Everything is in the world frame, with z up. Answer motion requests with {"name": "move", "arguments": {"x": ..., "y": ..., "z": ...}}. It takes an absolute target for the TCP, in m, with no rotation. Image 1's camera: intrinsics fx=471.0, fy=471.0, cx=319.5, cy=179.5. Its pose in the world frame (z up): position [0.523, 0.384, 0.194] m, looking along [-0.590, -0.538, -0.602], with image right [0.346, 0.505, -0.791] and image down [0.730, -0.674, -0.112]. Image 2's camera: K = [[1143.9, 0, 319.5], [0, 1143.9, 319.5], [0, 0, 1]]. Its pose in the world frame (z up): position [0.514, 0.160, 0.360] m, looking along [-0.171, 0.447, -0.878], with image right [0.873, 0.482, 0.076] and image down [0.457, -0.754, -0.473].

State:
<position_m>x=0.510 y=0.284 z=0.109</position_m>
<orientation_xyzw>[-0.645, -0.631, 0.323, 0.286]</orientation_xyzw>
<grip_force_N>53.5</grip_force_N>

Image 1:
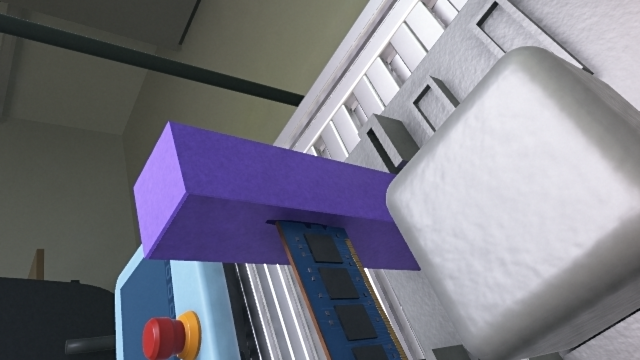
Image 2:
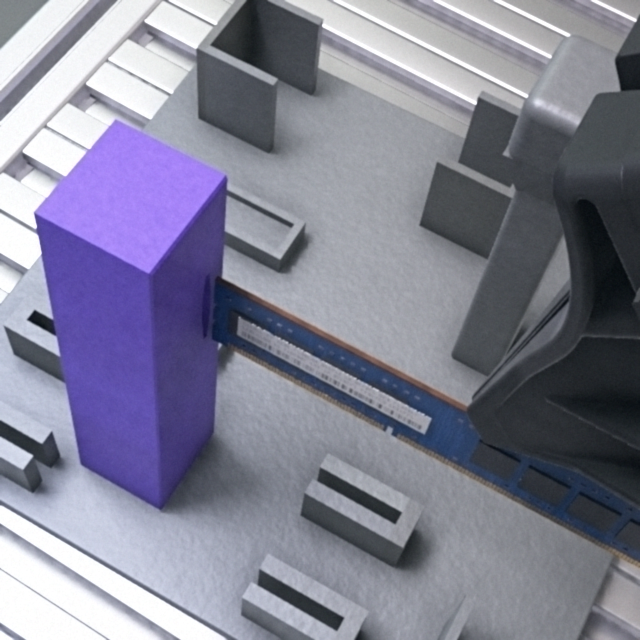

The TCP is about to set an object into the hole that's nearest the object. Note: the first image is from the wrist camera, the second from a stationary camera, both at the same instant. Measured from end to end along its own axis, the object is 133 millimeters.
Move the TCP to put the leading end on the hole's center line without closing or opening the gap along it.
{"name": "move", "arguments": {"x": 0.510, "y": 0.282, "z": 0.111}}
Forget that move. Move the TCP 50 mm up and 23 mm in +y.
{"name": "move", "arguments": {"x": 0.510, "y": 0.307, "z": 0.159}}
